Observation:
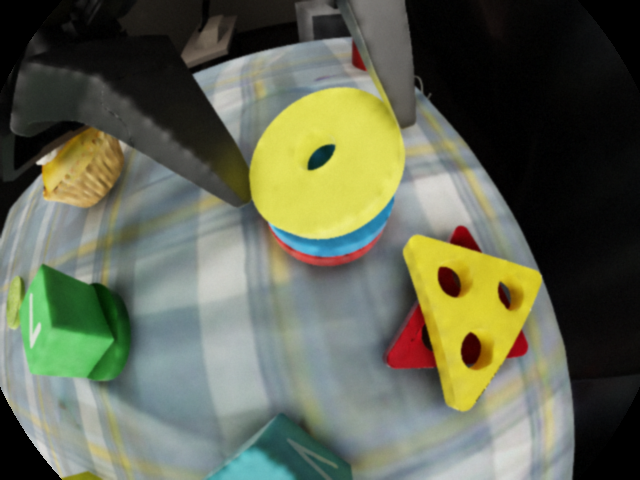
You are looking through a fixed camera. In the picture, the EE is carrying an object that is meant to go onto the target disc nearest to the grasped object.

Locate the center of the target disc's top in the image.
[326, 183]
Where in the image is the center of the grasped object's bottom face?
[326, 162]
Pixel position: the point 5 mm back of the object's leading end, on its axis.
[318, 154]
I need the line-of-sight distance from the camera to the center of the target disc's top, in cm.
7.8 cm
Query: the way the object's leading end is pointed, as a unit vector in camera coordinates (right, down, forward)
[0.45, 0.19, 0.87]
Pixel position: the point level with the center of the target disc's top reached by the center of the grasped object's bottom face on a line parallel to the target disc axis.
[327, 185]
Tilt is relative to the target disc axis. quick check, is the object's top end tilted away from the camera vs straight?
no
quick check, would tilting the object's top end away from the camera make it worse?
no
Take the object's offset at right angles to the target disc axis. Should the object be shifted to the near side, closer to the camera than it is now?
No
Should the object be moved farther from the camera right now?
Yes
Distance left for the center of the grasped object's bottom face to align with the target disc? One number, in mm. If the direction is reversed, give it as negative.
0.3
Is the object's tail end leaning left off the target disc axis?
Yes
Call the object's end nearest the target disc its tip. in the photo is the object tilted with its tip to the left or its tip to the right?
right
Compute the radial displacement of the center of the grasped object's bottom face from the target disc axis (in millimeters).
0.7
